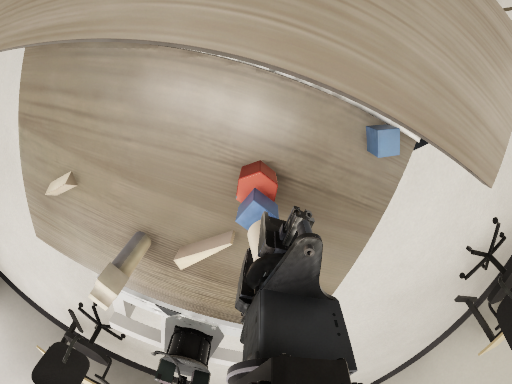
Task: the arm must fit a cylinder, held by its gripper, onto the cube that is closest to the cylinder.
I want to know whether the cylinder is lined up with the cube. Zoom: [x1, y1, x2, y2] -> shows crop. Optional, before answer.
[230, 160, 330, 260]
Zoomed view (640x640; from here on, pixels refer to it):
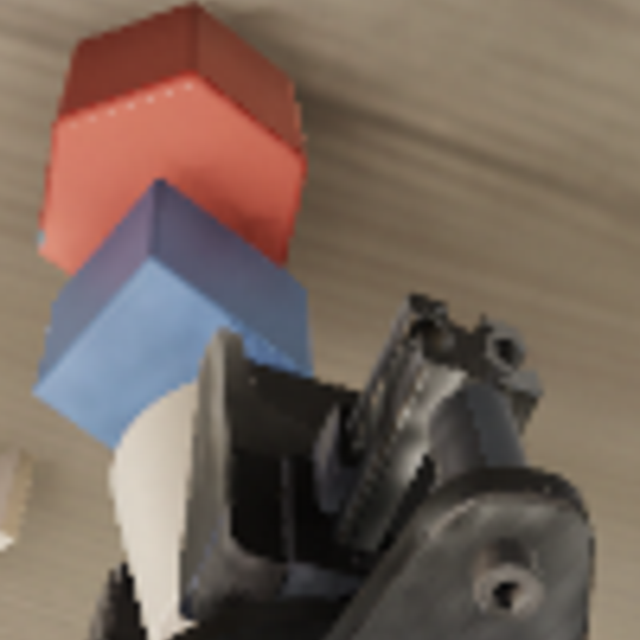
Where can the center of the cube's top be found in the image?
(174, 390)
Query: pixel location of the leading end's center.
(228, 469)
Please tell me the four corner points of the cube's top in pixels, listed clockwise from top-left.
(151, 256), (324, 384), (195, 510), (25, 394)
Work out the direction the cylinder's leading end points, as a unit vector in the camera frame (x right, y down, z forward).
[-0.19, -0.48, 0.86]
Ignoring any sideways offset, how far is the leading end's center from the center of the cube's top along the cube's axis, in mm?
24 mm
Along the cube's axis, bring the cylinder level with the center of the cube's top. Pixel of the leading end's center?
(228, 368)
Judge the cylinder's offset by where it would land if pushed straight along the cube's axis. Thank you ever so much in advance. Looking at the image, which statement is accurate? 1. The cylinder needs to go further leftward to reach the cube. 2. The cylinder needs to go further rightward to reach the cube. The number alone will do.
1
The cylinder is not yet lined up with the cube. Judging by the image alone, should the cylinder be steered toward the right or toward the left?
Toward the left
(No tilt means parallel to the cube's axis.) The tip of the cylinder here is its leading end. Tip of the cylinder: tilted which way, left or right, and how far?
13° to the left
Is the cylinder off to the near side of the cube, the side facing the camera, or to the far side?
near
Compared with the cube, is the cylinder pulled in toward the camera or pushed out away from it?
Pulled in
